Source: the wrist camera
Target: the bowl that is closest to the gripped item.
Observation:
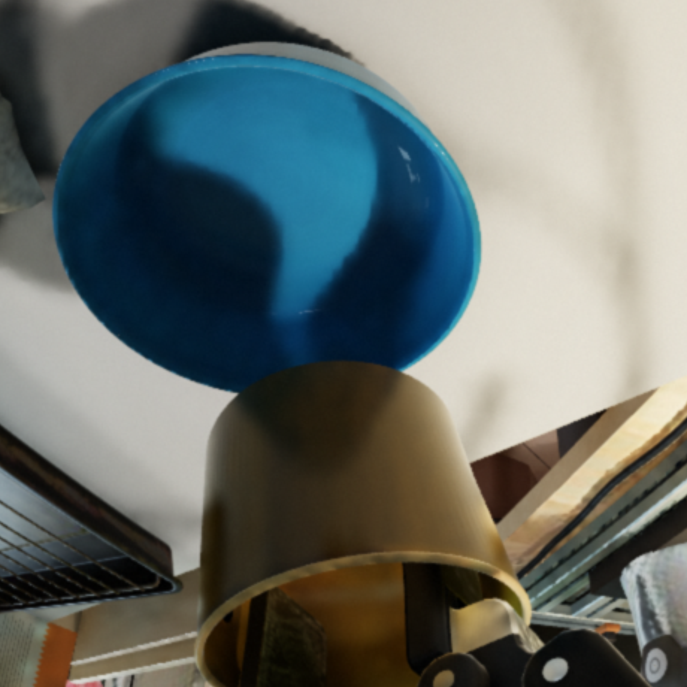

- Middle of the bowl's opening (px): (257, 261)
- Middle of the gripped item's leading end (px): (332, 456)
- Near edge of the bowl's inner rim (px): (285, 69)
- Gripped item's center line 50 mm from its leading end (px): (360, 629)
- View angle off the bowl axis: 42°
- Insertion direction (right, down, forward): [0.02, -0.82, 0.57]
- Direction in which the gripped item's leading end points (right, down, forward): [-0.20, -0.72, 0.67]
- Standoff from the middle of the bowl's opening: 41.2 mm
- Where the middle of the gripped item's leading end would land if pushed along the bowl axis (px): (345, 340)
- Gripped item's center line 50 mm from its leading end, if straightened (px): (315, 644)

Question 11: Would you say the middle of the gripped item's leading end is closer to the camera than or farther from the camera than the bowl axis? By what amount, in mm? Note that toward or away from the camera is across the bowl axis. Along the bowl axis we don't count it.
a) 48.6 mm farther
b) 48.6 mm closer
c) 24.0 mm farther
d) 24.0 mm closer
c

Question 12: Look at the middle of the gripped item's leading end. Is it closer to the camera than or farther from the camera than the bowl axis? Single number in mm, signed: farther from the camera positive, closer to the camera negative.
24.0

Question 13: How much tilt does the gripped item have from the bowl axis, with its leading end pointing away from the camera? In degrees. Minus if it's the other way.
11

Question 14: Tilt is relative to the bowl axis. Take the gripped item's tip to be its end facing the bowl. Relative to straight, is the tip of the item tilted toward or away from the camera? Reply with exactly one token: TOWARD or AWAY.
AWAY
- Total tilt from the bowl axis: 15°
